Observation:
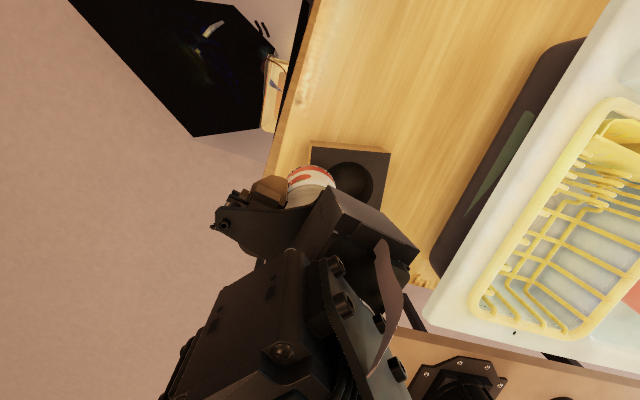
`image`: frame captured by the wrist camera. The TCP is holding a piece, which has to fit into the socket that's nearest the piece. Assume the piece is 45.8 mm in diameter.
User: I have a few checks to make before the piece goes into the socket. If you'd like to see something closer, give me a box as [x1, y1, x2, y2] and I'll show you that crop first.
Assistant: [230, 60, 460, 290]
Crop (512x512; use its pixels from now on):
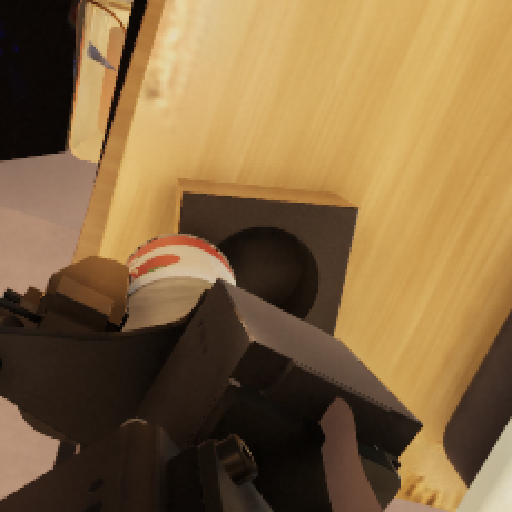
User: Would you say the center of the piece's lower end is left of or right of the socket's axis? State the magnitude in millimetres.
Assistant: 31.4 mm left
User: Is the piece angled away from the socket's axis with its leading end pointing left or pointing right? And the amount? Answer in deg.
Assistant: 1° right
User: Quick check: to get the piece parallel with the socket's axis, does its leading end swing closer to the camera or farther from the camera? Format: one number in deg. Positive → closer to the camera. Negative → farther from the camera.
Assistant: 1
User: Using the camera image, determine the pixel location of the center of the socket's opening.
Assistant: (259, 285)
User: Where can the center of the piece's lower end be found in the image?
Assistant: (177, 290)
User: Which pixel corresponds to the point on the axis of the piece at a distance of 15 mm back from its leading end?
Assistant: (177, 303)
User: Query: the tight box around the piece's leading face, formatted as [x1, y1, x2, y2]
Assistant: [118, 233, 235, 344]
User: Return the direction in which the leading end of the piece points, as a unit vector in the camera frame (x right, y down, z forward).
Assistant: [-0.05, -0.35, 0.94]
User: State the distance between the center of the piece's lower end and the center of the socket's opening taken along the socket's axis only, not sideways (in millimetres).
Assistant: 2.1
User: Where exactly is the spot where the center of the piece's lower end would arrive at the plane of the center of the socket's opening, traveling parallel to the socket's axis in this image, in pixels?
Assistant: (177, 288)
